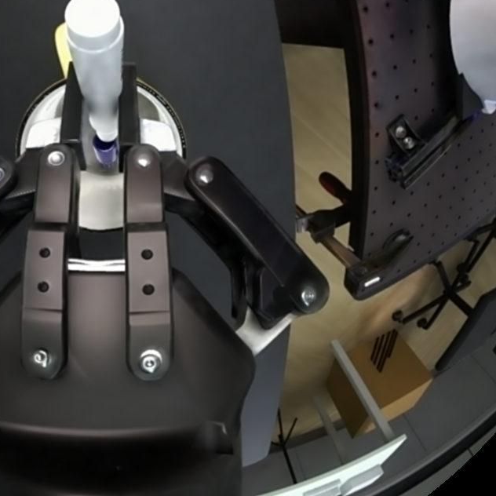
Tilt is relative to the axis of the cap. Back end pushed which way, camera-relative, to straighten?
Away from the camera.

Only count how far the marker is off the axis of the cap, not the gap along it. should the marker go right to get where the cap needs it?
no

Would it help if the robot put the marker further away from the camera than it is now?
Yes

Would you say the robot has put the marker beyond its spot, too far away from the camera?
No

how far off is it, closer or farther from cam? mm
closer, 10.2 mm
